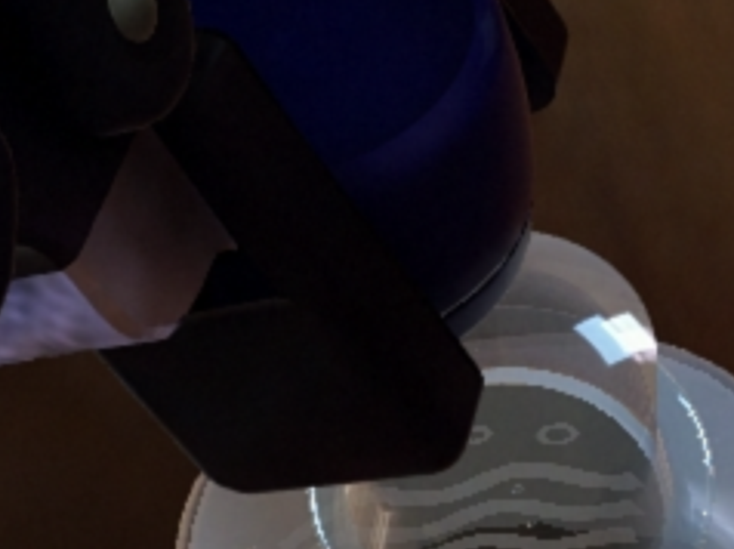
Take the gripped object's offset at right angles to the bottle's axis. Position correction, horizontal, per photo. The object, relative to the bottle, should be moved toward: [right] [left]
Right
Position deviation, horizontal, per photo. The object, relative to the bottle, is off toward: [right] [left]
Left
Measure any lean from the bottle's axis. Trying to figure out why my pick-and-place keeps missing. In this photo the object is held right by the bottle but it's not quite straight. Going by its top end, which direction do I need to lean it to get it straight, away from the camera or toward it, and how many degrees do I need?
Toward the camera, 4°
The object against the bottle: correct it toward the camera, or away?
toward the camera
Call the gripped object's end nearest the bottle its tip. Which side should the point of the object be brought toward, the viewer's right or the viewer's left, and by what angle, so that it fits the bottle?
The viewer's left, 5°
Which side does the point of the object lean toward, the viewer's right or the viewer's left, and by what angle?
The viewer's right, 5°
